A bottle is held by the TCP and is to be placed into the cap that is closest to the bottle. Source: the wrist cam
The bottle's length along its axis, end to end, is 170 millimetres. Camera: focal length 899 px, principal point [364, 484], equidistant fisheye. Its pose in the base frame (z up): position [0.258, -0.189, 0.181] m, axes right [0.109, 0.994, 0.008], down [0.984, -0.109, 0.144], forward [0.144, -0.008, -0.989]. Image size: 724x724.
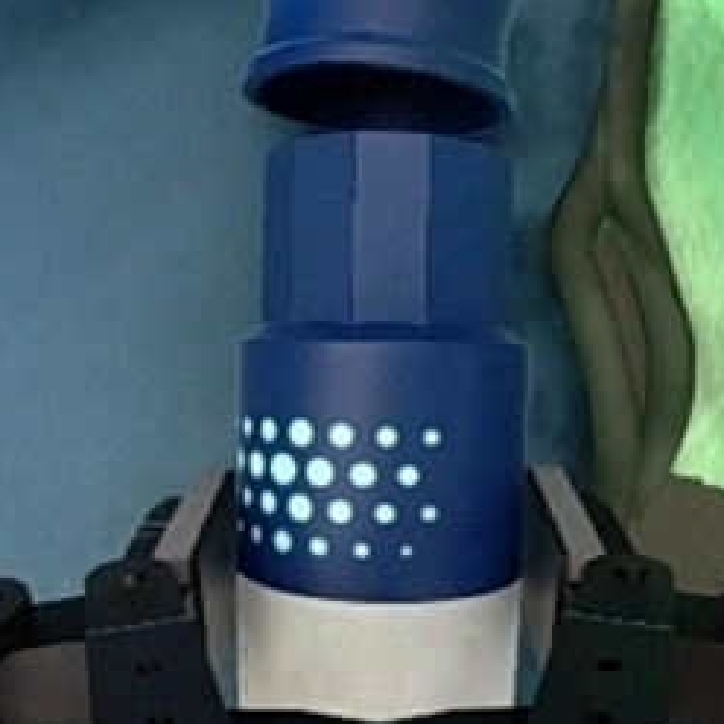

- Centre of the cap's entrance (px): [377, 106]
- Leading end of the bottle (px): [388, 160]
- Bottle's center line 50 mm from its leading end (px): [381, 454]
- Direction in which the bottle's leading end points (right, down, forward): [0.02, -0.99, -0.15]
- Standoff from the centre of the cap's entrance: 10.8 mm
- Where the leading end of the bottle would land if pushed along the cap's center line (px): [394, 99]
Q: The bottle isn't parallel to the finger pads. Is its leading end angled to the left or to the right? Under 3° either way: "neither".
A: neither
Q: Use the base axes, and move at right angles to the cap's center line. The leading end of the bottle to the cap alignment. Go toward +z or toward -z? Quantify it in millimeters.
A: -z, 5.3 mm
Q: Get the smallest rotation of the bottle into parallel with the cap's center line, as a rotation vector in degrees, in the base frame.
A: [0, 0, -4]
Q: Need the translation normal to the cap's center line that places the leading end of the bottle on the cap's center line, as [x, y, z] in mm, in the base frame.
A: [-0.6, -2.6, -5.3]
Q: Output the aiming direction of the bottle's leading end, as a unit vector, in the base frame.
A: [-0.99, 0.13, 0.01]
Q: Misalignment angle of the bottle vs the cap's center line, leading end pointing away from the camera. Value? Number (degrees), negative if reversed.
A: 0
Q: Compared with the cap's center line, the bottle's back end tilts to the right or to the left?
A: Right
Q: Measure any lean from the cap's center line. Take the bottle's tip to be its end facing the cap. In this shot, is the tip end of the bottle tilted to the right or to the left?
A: It's tilted to the left.
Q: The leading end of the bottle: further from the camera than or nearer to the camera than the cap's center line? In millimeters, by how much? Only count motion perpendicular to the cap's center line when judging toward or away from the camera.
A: Nearer, 5.3 mm
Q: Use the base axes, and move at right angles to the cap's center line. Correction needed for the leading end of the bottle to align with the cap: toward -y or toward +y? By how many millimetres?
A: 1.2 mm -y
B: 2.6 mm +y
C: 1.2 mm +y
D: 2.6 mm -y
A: D
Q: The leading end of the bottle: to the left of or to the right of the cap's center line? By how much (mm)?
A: Right, 2.7 mm
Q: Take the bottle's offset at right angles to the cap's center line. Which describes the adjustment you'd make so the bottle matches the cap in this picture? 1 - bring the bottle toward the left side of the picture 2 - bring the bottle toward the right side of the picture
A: 1
